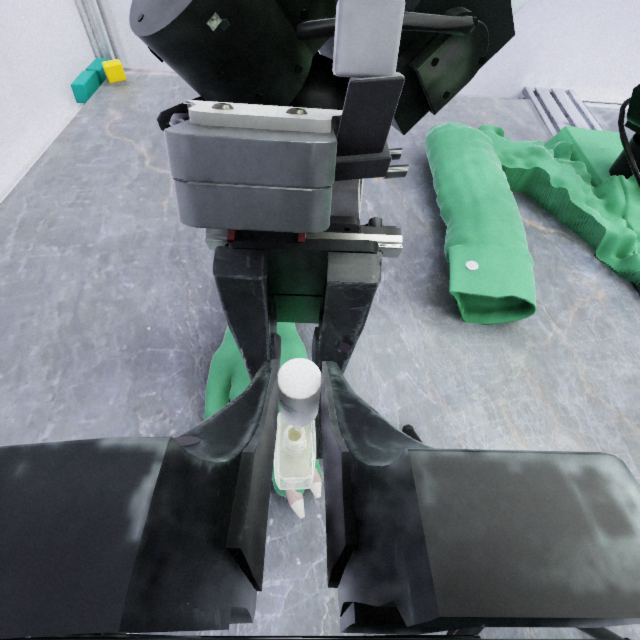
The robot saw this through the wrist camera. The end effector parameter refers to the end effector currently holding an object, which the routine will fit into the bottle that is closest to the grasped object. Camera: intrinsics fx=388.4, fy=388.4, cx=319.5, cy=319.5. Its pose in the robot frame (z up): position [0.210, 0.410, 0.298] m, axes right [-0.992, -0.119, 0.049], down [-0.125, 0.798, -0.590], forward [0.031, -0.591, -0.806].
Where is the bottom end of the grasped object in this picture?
[299, 427]

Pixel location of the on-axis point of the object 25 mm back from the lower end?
[299, 409]

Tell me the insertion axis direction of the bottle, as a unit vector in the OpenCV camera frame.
[-0.05, 0.59, 0.81]

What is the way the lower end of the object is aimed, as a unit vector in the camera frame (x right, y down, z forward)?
[-0.05, 0.53, 0.85]

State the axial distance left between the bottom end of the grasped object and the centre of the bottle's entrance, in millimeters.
8

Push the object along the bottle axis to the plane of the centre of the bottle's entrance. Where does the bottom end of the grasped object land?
[299, 433]

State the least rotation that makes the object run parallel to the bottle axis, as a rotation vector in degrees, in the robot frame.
[4, 0, 0]

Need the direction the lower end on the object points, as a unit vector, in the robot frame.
[0.00, -0.07, -1.00]

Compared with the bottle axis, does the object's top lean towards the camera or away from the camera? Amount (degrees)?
4 degrees towards

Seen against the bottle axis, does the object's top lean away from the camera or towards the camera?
Towards

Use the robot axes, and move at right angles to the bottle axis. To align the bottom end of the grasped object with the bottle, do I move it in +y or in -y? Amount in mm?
0 mm
